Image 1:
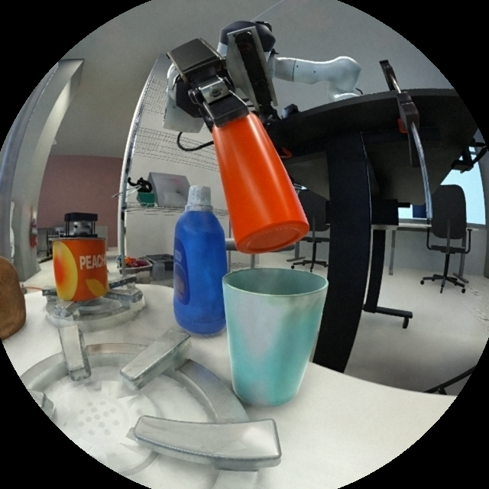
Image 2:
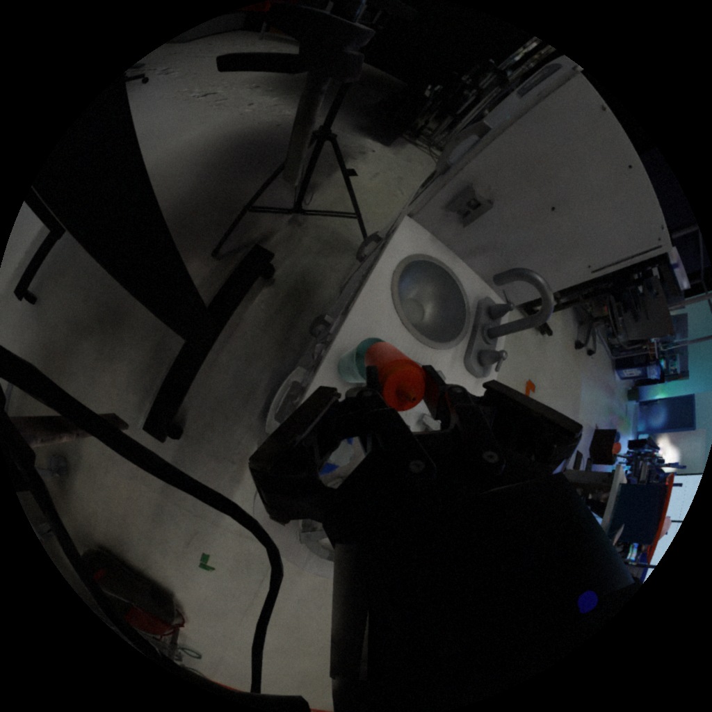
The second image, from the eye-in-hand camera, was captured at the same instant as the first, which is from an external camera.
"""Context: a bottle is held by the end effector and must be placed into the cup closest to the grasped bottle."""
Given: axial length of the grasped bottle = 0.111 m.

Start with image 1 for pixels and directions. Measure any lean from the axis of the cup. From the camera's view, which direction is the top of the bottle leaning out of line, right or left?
Left
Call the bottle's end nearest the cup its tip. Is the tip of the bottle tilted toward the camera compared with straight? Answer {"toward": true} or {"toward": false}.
{"toward": true}
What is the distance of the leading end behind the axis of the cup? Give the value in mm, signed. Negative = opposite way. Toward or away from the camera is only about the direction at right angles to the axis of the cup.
1.8
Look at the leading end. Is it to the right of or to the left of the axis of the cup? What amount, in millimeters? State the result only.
Left, 1.4 mm
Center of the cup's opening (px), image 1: (275,278)
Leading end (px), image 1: (273,241)
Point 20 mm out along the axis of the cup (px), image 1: (277,232)
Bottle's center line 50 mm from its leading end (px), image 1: (248,162)
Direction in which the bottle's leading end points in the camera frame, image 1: [0.22, 0.92, -0.34]
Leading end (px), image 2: (381,359)
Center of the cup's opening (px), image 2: (375,359)
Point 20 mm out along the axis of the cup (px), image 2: (385,357)
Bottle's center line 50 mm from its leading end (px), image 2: (391,372)
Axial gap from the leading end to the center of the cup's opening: 16.3 mm
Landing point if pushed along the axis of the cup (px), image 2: (374,361)
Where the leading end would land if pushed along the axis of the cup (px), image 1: (272,276)
